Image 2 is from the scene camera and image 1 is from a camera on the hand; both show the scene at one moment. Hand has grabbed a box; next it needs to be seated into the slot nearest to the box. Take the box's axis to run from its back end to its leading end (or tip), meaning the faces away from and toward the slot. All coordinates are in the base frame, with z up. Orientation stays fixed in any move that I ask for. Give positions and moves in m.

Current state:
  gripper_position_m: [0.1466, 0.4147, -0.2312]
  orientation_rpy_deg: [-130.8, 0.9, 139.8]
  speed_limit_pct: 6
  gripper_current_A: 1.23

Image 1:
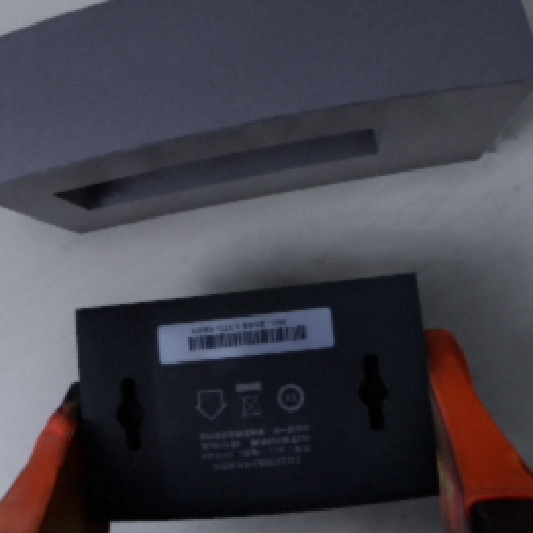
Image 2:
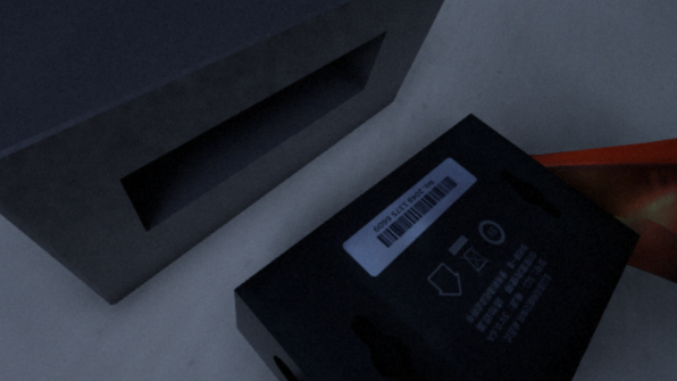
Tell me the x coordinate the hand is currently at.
0.1466
